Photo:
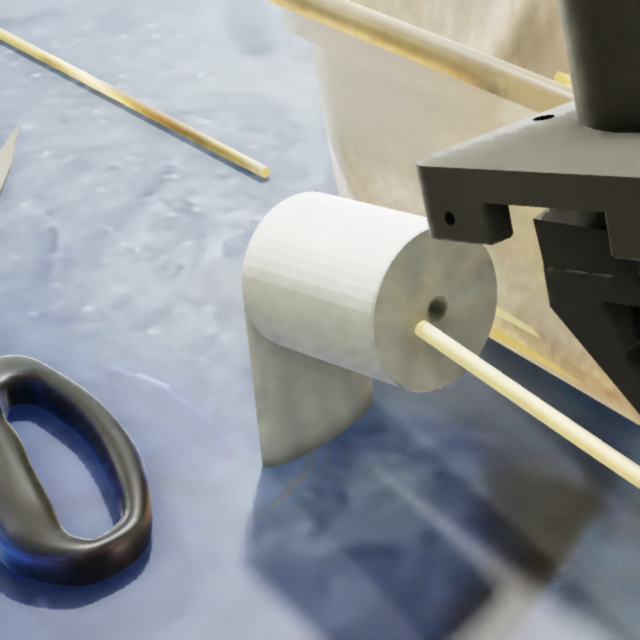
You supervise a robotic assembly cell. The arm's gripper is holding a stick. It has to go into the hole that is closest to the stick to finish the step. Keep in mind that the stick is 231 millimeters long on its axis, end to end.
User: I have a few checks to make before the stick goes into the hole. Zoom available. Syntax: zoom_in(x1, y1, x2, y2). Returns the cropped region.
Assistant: zoom_in(340, 260, 510, 430)
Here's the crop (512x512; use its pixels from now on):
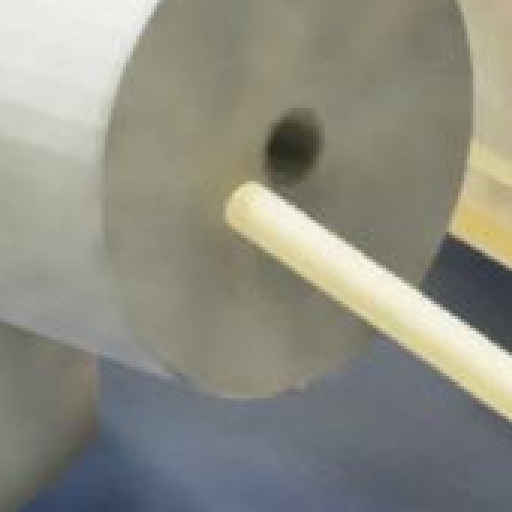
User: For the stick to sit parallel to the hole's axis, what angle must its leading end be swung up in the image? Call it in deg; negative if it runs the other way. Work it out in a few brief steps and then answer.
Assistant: Leading end at (243, 203)
20 mm back along its center line: (425, 326)
If it were straight, that would be at (428, 260)
The difference has a component of 63.9 px down in the image
At about 13.58 px/mm, that's 63.9 / 13.58 = 4.7 mm
Its rear end leans asin(4.7 / 20) = 14° that way, so its leading end points up in the image
Answer: -14
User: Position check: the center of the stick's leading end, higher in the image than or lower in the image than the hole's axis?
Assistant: lower
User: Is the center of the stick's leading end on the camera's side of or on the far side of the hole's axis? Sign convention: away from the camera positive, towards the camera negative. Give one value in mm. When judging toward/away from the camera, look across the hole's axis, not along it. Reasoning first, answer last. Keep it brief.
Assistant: Leading end at (243, 203), hole at (293, 147)
Gap along the axis ≈ 1.4 mm
Pushed straight in, it lands at (231, 200)
Its miss has a component of 43.9 px towards the camera
Scale that way ≈ 9.18 px/mm
Offset = 43.9 / 9.18 = 4.8 mm
Answer: -4.8
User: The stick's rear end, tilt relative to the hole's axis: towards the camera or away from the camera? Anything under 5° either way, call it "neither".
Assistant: away
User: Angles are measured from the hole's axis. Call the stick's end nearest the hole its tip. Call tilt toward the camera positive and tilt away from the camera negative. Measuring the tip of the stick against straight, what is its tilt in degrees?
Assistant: +8°
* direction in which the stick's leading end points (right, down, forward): [-0.64, -0.45, 0.63]
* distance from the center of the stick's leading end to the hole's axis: 7.1 mm
